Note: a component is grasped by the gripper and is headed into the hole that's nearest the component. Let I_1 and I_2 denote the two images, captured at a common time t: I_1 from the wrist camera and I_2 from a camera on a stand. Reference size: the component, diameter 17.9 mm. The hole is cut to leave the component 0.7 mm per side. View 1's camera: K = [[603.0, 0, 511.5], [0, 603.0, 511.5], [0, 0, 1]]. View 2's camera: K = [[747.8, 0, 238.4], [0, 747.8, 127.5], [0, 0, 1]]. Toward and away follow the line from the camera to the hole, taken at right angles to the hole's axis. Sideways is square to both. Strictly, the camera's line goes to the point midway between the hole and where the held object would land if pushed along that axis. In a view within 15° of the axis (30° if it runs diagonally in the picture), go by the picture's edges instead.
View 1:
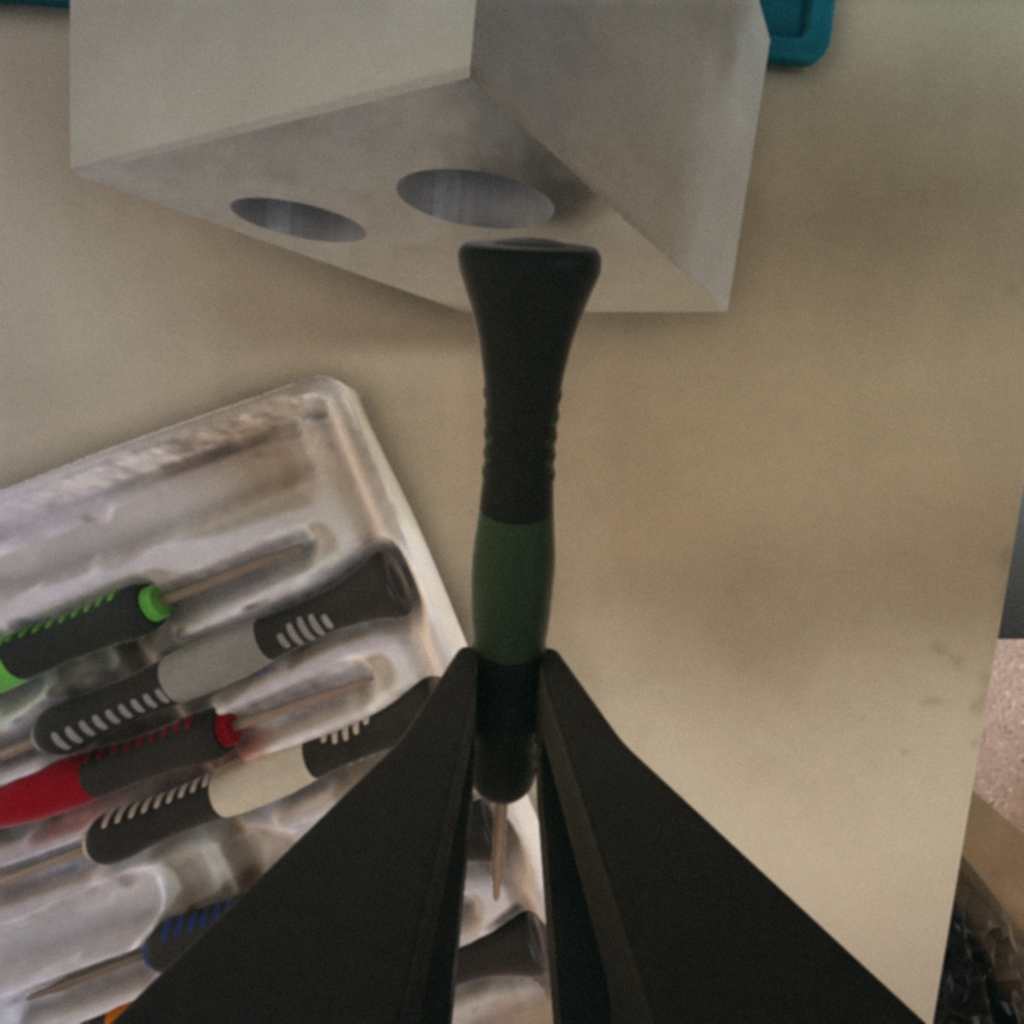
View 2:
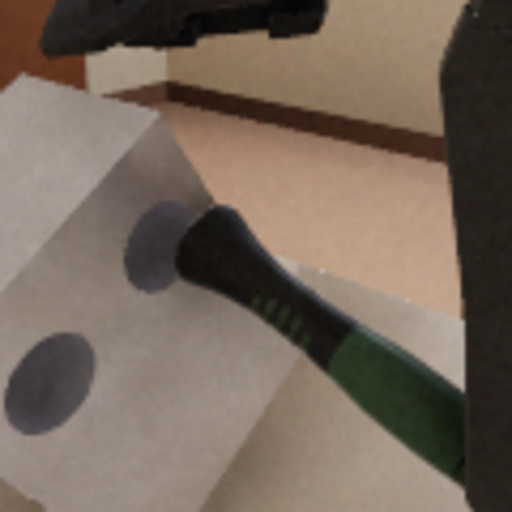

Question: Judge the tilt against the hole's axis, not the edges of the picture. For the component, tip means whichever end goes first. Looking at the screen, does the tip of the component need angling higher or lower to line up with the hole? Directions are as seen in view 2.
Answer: Lower
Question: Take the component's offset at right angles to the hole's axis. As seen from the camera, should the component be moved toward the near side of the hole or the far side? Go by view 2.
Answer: near
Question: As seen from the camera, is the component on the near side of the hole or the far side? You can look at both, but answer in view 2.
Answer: far
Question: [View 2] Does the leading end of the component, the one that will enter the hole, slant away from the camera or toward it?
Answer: toward
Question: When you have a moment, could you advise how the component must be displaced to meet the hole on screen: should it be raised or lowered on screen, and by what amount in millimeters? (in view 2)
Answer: Lowered, 4.8 mm
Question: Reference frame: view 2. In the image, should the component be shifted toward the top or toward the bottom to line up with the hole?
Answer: Toward the bottom
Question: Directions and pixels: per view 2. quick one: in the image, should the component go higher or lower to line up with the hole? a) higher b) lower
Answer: b
